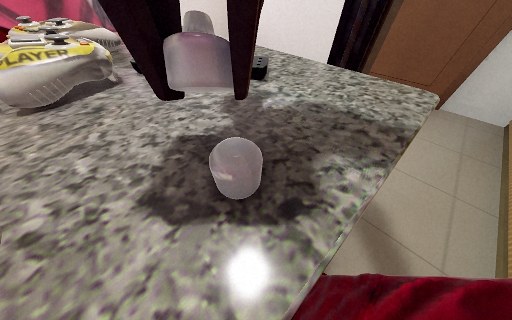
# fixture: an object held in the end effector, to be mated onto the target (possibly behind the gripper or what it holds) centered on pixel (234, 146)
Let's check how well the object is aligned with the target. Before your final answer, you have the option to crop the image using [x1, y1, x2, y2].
[70, 0, 320, 250]
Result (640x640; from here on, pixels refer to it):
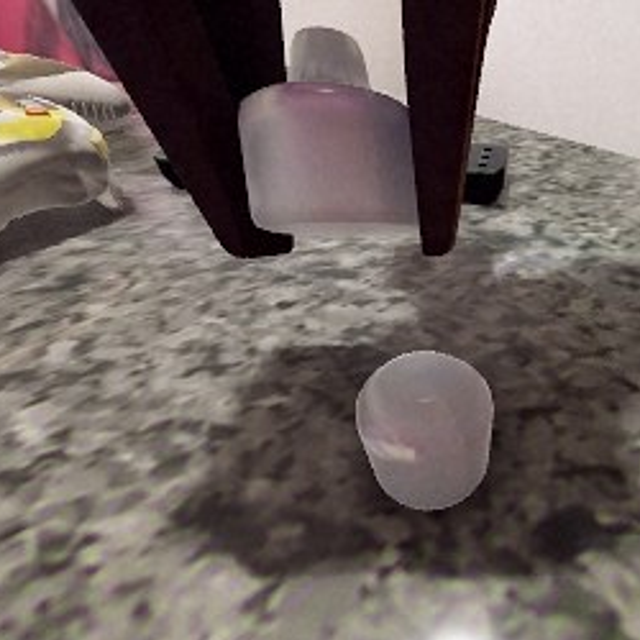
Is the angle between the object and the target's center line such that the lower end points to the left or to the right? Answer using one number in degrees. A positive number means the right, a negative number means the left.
-5
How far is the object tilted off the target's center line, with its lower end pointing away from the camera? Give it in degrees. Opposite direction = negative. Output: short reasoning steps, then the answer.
If it were straight, the object would be seen about 68° from end-on
It's seen about 95° from end-on
Its rear end leans 95 - 68 = 27° further from the camera, so its lower end points nearer to the camera
Answer: -27
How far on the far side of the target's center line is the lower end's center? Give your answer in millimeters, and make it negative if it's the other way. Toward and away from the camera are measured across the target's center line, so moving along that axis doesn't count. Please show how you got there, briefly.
Lower end at (347, 230), target at (421, 374)
Gap along the axis ≈ 31.1 mm
Pushed straight on, it lands at (383, 393)
Its miss has a component of 12.8 px nearer to the camera
Scale that way ≈ 3.44 px/mm
Offset = 12.8 / 3.44 = 3.7 mm
Answer: -3.7
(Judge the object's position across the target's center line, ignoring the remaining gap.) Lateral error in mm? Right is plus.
-7.8 mm
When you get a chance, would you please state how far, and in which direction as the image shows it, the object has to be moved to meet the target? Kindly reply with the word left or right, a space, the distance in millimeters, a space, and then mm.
right 7.8 mm
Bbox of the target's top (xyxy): [378, 348, 463, 405]
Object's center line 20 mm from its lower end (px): (327, 50)
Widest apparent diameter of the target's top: 85 px
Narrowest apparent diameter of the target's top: 56 px
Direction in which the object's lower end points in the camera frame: [0.02, 0.94, 0.33]
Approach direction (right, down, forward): [-0.01, 0.69, 0.73]
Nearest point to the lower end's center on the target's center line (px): (401, 215)
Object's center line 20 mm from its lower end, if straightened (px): (303, 31)
